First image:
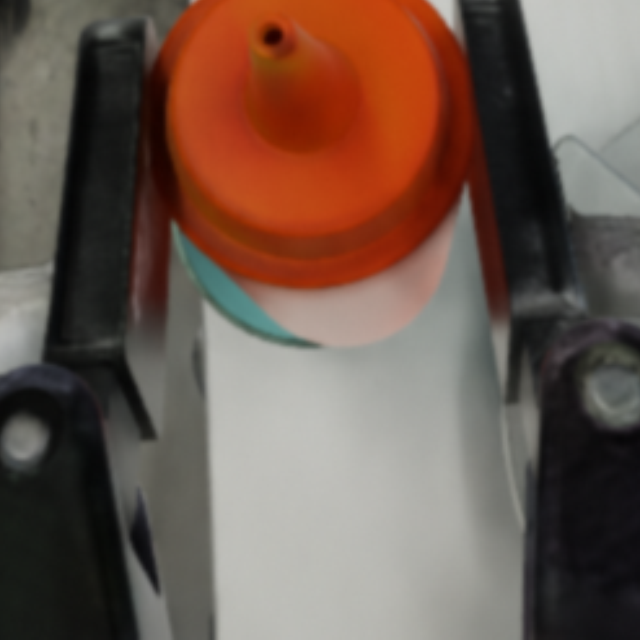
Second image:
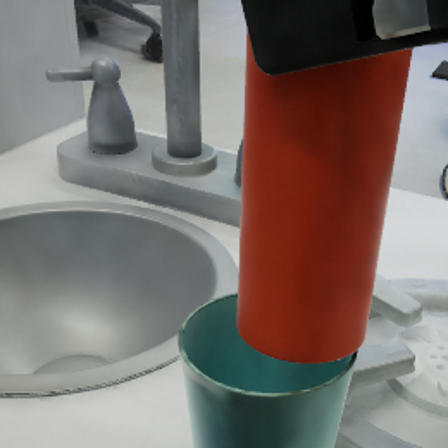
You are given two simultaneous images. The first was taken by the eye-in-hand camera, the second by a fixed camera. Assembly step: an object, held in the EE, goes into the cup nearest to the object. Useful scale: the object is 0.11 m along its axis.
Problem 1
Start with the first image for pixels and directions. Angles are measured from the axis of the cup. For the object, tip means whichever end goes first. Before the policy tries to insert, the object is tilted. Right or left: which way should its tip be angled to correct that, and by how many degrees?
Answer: Right, 4 degrees
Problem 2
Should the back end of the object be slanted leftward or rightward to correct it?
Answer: It should be slanted leftward.
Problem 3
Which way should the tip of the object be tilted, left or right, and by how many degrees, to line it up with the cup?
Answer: Right, 4 degrees
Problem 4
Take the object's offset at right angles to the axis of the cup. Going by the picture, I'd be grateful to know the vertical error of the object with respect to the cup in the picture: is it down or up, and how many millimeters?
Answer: Down, 6.7 mm
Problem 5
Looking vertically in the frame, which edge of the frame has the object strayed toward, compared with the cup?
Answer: The bottom edge
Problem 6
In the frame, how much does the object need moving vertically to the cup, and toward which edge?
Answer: 6.7 mm, toward the top edge
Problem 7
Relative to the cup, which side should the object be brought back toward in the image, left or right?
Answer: Left
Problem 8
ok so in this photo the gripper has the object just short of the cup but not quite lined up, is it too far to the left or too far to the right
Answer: too far to the right
